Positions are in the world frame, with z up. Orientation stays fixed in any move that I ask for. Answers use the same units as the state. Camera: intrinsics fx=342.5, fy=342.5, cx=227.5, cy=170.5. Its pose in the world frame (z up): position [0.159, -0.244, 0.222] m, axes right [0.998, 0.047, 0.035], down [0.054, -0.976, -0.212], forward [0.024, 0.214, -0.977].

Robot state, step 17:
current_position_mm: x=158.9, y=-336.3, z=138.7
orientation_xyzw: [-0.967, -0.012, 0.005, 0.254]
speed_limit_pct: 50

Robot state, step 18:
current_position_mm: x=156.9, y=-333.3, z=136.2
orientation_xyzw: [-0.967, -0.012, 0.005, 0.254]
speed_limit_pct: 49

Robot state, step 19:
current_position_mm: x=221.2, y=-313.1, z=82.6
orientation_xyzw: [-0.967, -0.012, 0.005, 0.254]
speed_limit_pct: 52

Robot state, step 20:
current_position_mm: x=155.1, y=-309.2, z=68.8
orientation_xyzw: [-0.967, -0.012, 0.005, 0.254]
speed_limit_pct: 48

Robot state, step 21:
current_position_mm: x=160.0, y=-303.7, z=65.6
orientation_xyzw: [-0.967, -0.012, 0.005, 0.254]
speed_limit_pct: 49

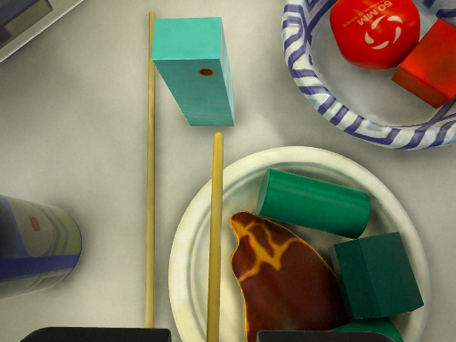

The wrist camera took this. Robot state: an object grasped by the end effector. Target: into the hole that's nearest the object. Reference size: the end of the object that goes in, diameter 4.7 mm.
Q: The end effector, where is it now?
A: x=160.0, y=-303.7, z=65.6
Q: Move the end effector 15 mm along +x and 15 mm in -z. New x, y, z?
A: x=175.0, y=-303.7, z=50.6
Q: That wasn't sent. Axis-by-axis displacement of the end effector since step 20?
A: x=4.9, y=5.5, z=-3.2
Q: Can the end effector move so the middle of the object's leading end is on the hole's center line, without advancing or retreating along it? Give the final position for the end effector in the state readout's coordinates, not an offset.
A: x=153.0, y=-303.8, z=67.9
